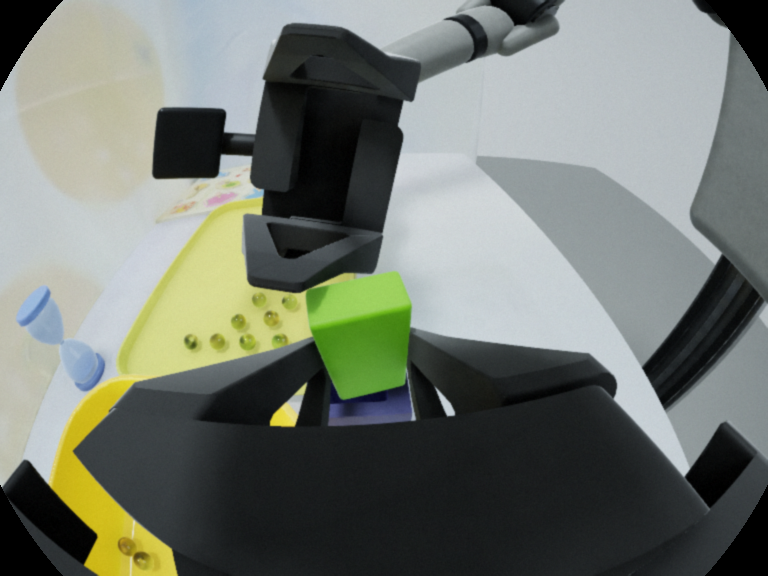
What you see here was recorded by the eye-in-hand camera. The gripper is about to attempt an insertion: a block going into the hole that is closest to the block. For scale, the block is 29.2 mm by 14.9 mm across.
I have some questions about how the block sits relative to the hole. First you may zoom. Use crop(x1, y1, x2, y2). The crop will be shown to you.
crop(300, 210, 520, 430)
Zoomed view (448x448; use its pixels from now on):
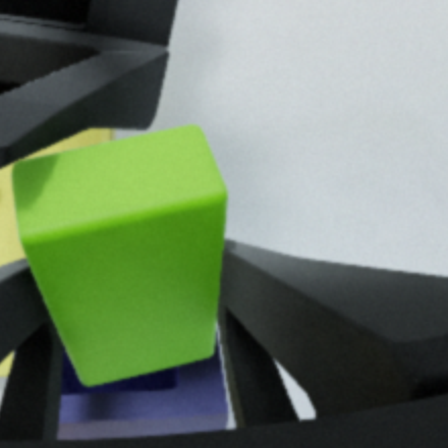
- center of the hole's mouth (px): [110, 361]
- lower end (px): [141, 344]
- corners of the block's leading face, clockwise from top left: [71, 330], [196, 300], [215, 358], [83, 390]
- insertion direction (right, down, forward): [0.02, 0.74, 0.67]
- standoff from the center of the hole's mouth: 9.5 mm
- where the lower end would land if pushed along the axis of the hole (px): [144, 365]
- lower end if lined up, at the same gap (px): [106, 340]
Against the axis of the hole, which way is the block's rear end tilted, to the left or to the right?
left
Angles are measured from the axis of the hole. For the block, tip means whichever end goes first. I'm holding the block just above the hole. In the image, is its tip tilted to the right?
Yes
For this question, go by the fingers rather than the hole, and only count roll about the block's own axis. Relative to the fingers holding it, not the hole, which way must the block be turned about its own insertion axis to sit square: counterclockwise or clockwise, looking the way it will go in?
Clockwise
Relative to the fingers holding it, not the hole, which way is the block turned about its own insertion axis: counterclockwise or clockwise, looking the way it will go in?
Counterclockwise
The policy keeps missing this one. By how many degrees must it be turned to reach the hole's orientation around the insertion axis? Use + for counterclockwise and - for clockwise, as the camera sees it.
-10°
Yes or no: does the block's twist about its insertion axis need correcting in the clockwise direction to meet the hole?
Yes
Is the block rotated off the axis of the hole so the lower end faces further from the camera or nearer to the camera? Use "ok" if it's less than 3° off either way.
further
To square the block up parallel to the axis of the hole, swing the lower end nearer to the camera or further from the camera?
nearer
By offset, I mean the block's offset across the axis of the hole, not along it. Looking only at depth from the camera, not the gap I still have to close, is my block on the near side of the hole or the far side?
It's on the near side.
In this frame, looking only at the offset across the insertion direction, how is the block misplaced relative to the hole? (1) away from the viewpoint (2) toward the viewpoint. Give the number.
2
